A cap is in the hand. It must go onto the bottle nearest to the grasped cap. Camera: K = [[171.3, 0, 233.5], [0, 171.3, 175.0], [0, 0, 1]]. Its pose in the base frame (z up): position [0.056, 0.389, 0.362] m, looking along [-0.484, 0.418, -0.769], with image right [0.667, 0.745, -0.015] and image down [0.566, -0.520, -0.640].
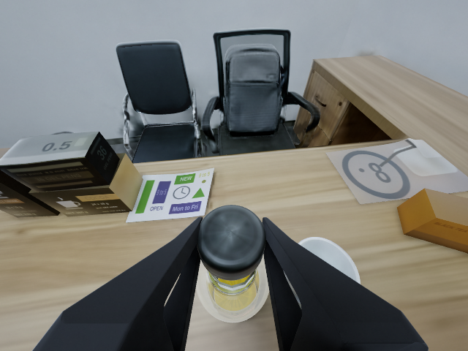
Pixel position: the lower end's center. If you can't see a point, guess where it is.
[231, 244]
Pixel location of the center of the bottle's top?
[232, 258]
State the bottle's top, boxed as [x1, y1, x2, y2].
[208, 234, 257, 287]
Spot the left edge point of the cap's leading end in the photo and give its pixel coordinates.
[199, 244]
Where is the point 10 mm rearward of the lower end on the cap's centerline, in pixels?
[231, 237]
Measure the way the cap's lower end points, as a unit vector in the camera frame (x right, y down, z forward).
[0.00, 0.71, 0.71]
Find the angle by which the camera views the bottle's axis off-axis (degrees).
13.9°
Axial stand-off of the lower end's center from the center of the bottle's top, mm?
Unclear when looking along the axis: roughly 17 to 32 mm. A side view would help.
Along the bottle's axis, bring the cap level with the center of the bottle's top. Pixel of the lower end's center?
[232, 253]
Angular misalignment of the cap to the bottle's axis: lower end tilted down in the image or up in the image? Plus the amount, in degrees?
down, 5.3°
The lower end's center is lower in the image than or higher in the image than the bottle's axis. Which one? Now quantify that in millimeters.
higher, 3.8 mm
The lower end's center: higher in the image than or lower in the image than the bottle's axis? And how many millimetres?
higher, 3.8 mm
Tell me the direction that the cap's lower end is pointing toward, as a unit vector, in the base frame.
[0.06, -0.08, -1.00]
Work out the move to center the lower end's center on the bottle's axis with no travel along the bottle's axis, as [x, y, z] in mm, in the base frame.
[2.9, -2.4, 0.0]
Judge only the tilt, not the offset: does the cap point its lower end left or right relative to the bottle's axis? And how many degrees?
left, 1.0°
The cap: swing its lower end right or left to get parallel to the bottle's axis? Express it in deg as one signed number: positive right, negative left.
1.0
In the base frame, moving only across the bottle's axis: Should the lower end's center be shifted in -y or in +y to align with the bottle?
-y
